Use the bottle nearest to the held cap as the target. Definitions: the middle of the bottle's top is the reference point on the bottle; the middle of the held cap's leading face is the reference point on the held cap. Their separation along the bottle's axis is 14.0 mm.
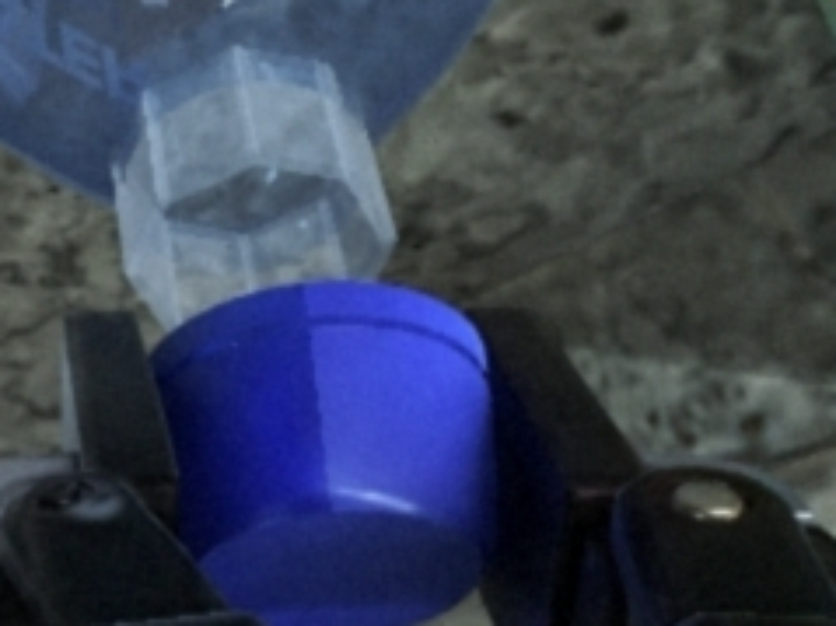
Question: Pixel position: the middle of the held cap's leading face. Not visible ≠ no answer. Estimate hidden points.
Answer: (306, 373)
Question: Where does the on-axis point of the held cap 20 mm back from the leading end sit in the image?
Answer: (330, 565)
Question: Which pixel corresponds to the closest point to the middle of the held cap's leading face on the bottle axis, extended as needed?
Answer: (279, 358)
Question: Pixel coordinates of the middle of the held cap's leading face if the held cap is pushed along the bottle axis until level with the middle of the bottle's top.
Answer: (285, 272)
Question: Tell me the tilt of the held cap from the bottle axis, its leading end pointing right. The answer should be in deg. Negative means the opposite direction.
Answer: +4
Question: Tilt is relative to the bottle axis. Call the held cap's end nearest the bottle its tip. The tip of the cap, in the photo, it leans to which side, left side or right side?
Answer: right
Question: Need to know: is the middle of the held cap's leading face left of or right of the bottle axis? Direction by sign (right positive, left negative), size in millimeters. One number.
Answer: +2
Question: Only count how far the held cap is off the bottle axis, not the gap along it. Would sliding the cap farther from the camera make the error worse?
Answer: Yes
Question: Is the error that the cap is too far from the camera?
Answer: Yes
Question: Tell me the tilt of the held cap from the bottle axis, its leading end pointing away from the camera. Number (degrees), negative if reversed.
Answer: -11
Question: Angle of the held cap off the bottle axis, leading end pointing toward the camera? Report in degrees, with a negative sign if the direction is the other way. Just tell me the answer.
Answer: +11
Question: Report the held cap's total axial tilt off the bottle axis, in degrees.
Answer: 11°
